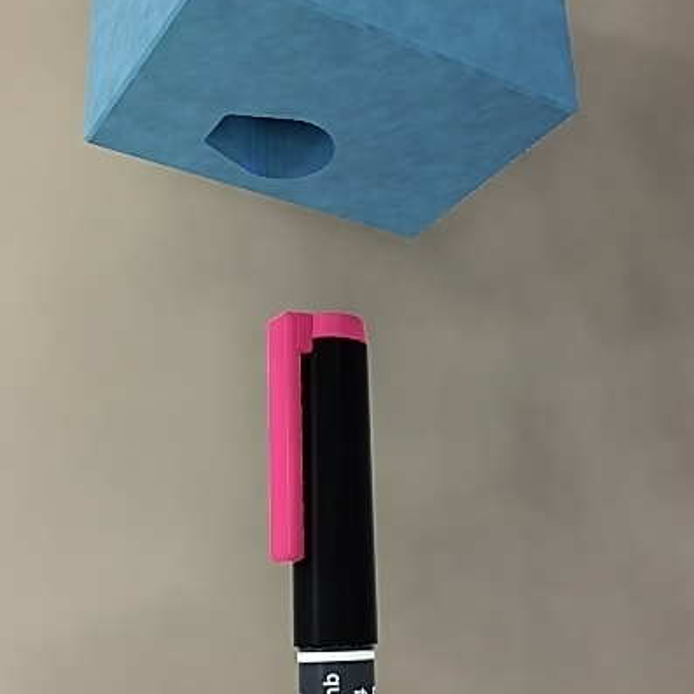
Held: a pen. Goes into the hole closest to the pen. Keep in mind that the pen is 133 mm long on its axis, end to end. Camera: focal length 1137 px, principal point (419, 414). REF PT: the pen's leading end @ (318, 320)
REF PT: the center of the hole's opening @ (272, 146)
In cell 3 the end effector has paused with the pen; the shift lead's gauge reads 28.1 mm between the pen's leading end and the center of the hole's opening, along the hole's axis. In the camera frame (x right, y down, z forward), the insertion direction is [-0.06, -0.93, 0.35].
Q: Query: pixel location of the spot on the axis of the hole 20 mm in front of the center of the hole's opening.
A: (274, 267)
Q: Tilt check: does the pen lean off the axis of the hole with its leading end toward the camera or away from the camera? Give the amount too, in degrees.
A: toward, 10°
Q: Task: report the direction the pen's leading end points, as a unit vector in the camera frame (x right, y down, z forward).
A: [-0.04, -0.98, 0.18]
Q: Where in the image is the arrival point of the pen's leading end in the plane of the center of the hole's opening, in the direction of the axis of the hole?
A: (313, 148)
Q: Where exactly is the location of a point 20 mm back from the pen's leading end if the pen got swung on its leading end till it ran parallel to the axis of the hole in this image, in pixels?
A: (322, 456)
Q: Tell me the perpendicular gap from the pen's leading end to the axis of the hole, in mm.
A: 6.0 mm
